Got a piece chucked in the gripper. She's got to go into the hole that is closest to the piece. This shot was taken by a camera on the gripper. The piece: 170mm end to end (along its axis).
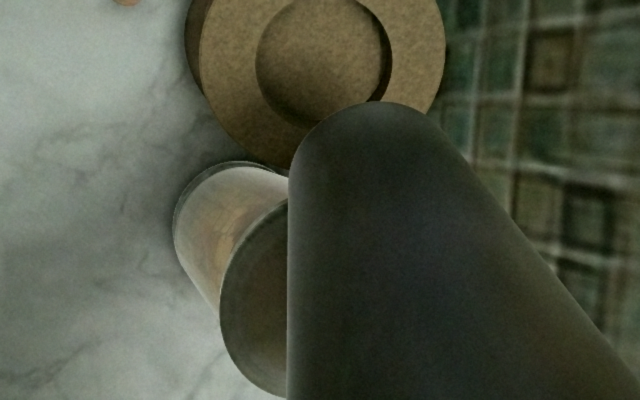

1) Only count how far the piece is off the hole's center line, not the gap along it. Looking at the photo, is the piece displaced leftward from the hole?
No
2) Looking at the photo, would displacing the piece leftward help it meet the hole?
Yes
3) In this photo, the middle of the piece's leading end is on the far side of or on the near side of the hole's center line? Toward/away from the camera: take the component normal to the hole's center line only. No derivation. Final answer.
far side
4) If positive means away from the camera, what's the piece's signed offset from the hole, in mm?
+15 mm
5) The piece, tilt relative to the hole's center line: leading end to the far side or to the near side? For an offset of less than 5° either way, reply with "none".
none
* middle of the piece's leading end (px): [372, 181]
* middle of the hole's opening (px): [324, 67]
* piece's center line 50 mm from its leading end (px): [397, 255]
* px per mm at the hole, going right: 1.9
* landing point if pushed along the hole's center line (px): [339, 89]
